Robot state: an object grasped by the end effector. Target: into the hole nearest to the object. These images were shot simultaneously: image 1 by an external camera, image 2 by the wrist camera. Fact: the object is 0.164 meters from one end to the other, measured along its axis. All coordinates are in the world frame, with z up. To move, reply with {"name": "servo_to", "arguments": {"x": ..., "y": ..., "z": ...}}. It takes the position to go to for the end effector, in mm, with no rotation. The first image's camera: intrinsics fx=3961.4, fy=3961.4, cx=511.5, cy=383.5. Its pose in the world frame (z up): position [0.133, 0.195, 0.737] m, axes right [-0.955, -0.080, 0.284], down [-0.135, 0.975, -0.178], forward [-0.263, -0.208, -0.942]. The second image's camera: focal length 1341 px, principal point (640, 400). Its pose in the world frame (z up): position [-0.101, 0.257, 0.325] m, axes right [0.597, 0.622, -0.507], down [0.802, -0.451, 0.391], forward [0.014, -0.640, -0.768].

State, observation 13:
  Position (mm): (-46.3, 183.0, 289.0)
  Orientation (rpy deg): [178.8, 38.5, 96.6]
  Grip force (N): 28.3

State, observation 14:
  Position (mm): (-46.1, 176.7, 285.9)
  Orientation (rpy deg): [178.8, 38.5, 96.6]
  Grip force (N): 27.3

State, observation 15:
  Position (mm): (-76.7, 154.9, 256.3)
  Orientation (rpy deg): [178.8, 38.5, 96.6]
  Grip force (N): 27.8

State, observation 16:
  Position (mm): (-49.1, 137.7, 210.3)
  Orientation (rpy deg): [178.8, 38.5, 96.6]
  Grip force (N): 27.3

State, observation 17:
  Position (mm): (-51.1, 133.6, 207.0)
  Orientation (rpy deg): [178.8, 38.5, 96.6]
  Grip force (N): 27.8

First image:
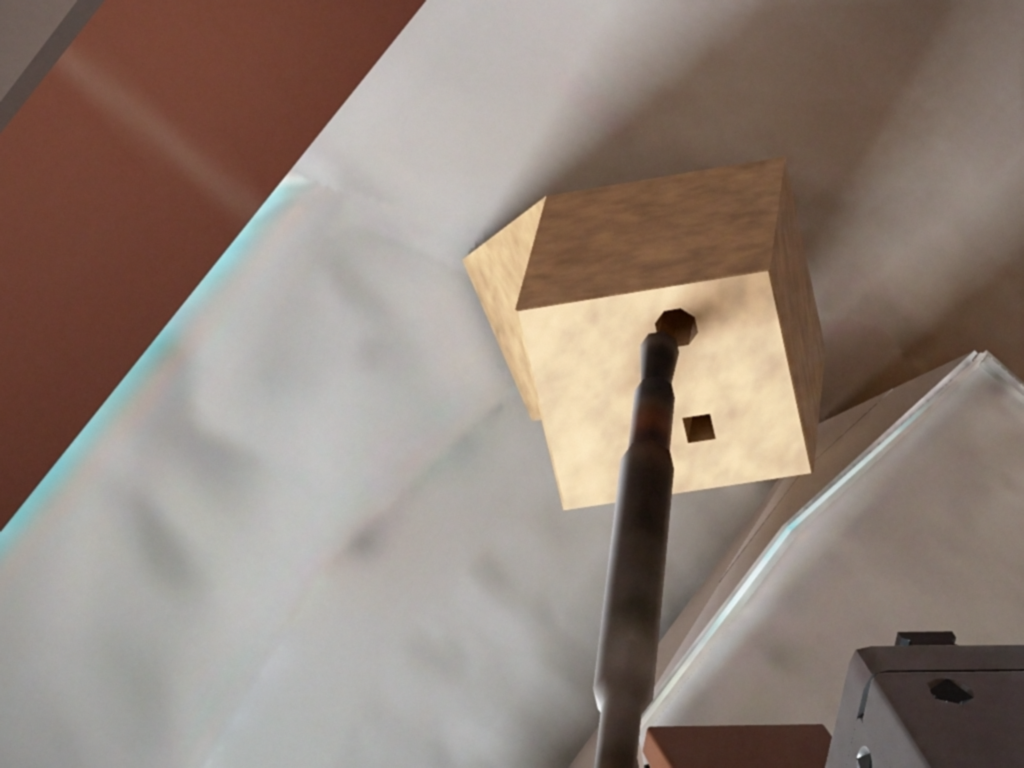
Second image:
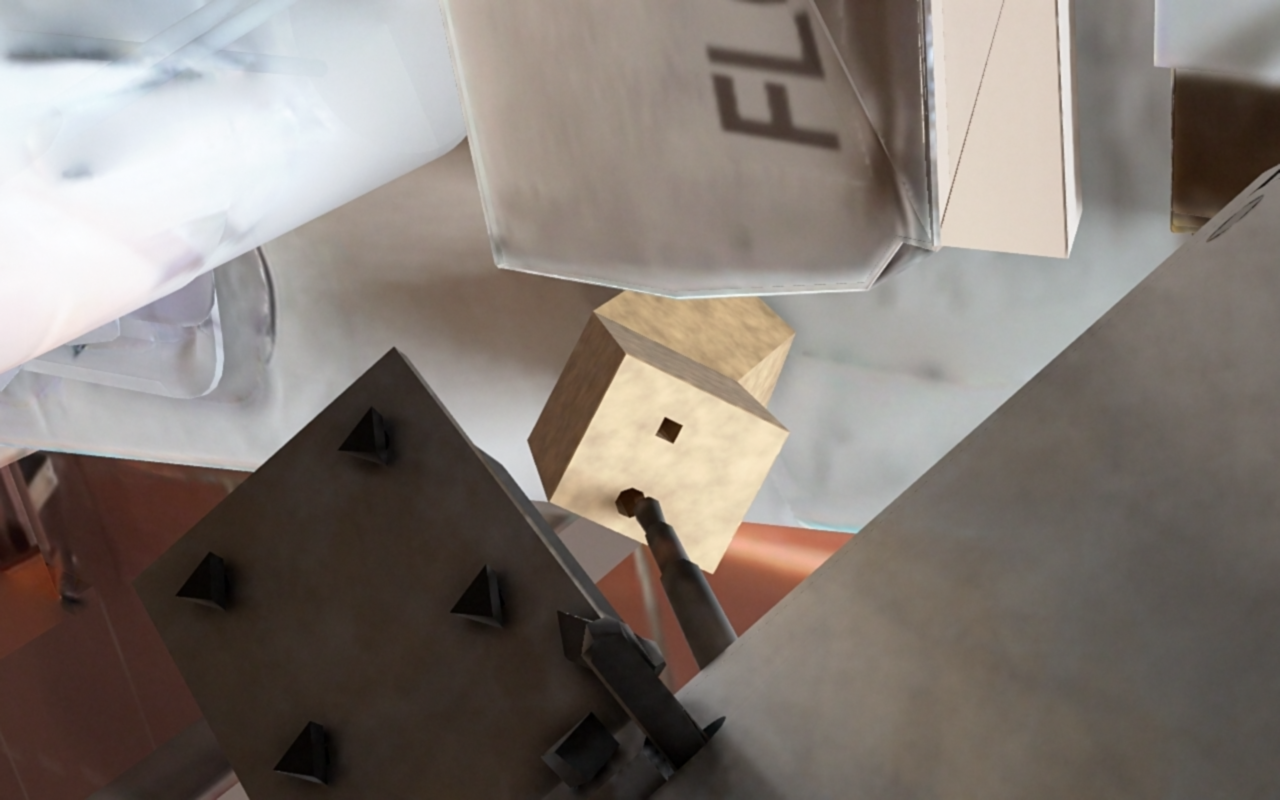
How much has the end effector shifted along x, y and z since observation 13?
(-4.8, -49.4, -82.0)
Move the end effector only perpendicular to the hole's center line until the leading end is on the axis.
{"name": "servo_to", "arguments": {"x": -53.1, "y": 132.1, "z": 208.9}}
